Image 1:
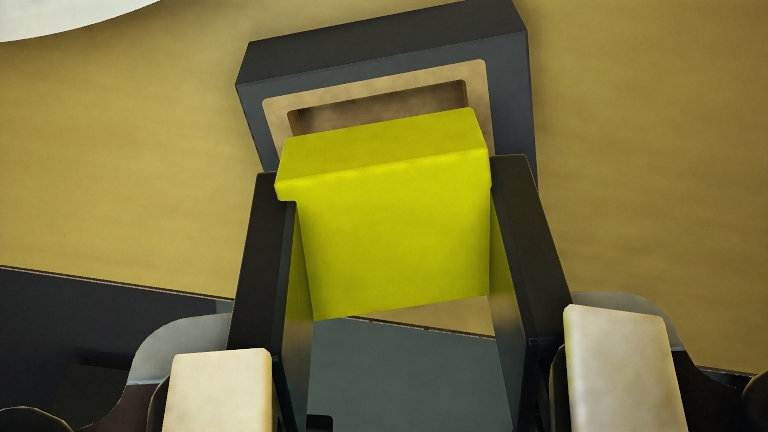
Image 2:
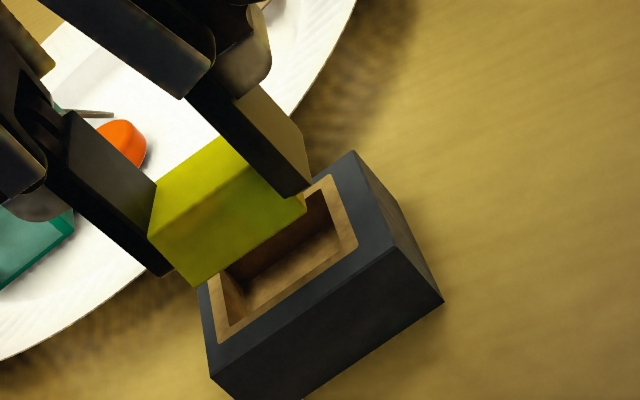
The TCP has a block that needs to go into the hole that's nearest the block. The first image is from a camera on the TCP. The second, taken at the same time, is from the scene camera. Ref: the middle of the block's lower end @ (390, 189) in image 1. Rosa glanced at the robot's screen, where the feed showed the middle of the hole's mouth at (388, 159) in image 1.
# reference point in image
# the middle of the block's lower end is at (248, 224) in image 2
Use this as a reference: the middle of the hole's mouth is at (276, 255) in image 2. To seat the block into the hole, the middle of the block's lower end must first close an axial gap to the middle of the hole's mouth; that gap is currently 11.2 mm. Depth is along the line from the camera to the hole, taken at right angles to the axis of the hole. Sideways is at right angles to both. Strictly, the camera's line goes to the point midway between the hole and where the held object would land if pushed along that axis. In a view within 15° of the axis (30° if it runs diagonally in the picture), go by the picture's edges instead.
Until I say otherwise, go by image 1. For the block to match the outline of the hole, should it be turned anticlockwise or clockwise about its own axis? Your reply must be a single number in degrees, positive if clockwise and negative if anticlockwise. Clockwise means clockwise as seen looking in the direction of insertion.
-0.9
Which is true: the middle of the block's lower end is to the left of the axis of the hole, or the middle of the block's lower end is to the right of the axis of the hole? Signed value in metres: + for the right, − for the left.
0.000
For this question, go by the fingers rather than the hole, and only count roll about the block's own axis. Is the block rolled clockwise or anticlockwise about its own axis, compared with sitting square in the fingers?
anticlockwise
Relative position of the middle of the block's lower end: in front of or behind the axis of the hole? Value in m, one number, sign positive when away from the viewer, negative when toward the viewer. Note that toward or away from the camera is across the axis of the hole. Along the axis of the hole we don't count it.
-0.001
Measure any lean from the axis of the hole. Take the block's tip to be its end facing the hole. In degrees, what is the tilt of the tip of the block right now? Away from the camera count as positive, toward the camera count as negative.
+6.0°
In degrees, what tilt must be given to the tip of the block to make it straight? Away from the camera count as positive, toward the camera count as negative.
-6.0°
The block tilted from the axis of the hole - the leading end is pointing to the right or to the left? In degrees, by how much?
0.0°
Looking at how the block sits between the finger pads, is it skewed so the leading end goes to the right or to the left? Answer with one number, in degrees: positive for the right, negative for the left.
-0.3
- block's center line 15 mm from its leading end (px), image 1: (393, 234)
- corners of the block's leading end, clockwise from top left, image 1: (284, 136), (472, 104), (488, 238), (318, 265)
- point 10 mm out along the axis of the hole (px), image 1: (390, 188)
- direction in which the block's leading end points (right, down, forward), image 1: [-0.02, -0.50, 0.87]
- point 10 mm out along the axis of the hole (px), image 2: (251, 229)
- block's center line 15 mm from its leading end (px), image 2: (207, 178)
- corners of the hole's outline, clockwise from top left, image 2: (217, 262), (320, 187), (342, 248), (229, 327)
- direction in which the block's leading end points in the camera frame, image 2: [0.58, 0.70, 0.43]
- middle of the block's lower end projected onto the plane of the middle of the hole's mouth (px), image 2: (276, 253)
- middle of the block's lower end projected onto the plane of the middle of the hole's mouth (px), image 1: (388, 156)
